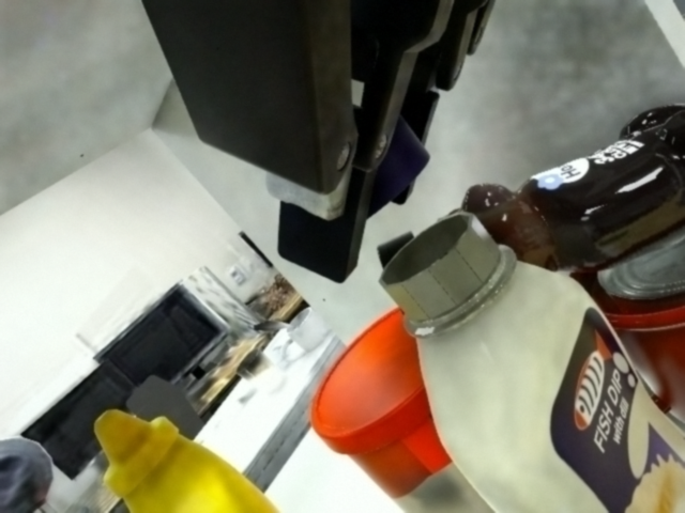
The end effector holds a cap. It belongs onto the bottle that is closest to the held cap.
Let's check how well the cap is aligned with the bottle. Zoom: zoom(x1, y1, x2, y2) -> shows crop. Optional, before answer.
zoom(250, 100, 490, 340)
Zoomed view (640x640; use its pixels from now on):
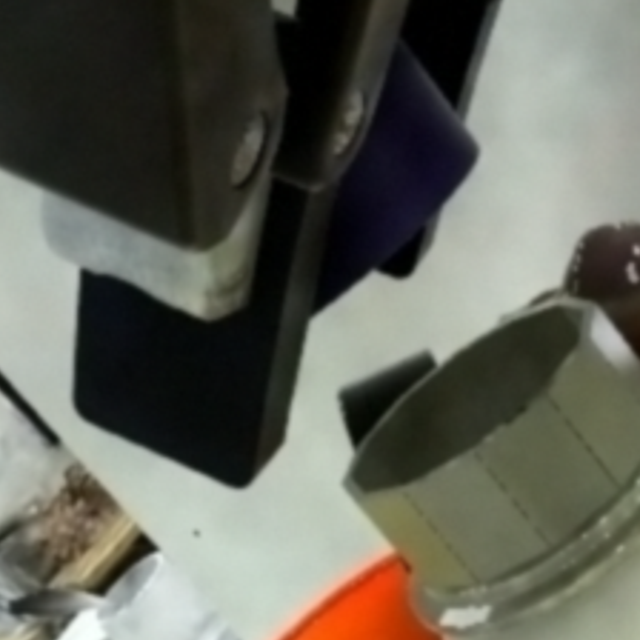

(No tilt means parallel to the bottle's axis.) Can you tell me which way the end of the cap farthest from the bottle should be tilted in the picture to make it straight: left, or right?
Left

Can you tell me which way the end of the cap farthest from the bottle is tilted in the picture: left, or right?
Right

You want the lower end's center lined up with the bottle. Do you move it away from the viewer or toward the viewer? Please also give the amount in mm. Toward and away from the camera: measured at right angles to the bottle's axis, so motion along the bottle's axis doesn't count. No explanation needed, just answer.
0 mm

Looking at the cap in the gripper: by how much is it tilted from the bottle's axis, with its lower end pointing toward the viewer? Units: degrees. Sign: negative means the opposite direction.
-1

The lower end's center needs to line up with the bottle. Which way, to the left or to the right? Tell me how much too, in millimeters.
Right, 2 mm
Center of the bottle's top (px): (462, 396)
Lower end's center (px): (332, 263)
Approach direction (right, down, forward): [0.64, 0.74, 0.19]
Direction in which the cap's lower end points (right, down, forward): [0.62, 0.76, 0.21]
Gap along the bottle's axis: 21 mm
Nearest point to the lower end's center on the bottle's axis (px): (346, 252)
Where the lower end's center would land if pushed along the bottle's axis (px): (448, 406)
